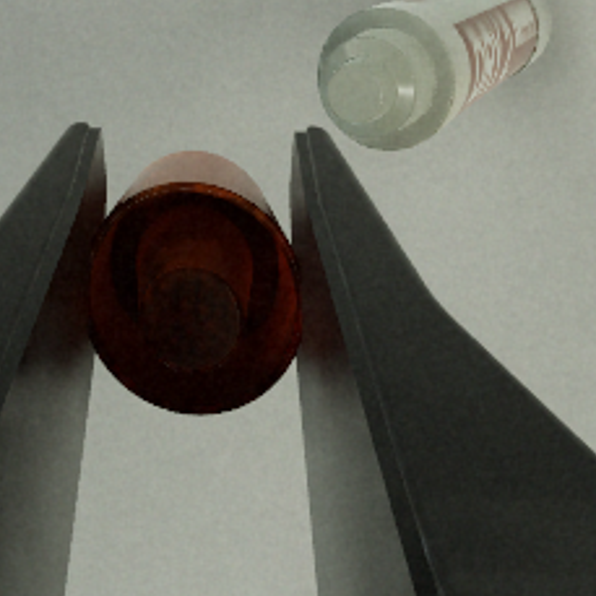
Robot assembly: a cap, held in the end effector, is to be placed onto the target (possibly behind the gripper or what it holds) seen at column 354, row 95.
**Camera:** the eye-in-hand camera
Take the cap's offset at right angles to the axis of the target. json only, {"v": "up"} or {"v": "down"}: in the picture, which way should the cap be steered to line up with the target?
{"v": "up"}
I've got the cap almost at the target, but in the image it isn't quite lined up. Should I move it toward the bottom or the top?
top
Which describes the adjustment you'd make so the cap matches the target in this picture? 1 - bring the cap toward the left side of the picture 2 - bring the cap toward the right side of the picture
2
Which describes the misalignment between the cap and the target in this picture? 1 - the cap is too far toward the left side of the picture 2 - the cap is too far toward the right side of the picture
1
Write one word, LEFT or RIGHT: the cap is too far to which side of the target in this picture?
LEFT
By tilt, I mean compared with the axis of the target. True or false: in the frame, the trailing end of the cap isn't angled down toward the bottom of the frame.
False
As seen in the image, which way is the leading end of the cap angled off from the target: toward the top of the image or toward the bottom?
top
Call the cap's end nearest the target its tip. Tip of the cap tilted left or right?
Left
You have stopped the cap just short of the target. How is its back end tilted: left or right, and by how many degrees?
Right, 13.9°
